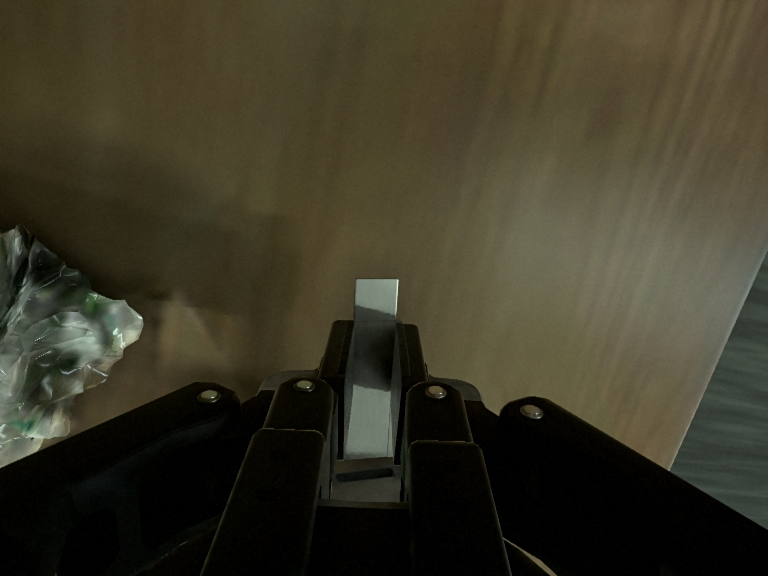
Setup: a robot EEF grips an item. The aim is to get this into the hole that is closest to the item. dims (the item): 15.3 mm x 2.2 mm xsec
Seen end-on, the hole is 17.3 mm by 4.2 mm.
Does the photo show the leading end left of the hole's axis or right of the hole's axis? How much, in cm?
right, 0.04 cm
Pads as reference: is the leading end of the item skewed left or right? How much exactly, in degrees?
0°
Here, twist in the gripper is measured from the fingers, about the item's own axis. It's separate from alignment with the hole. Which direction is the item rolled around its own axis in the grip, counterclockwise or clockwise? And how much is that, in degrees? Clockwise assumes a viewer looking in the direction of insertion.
counterclockwise, 13°
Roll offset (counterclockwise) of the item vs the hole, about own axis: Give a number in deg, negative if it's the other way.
-2
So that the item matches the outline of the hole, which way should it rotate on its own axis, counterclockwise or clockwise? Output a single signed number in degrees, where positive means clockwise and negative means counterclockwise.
-2
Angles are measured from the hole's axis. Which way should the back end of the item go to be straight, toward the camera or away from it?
Toward the camera, by 3°.
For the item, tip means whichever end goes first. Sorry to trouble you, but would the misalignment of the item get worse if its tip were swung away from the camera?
No
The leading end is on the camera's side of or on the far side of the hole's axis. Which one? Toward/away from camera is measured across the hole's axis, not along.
far side
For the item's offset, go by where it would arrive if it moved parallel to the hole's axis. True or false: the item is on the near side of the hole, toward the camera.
False
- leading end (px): (367, 456)
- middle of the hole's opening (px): (365, 475)
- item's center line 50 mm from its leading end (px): (376, 297)
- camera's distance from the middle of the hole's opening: 17.5 cm
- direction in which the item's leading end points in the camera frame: [-0.06, 0.96, 0.27]
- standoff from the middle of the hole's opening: 0.32 cm
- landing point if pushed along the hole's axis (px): (367, 465)
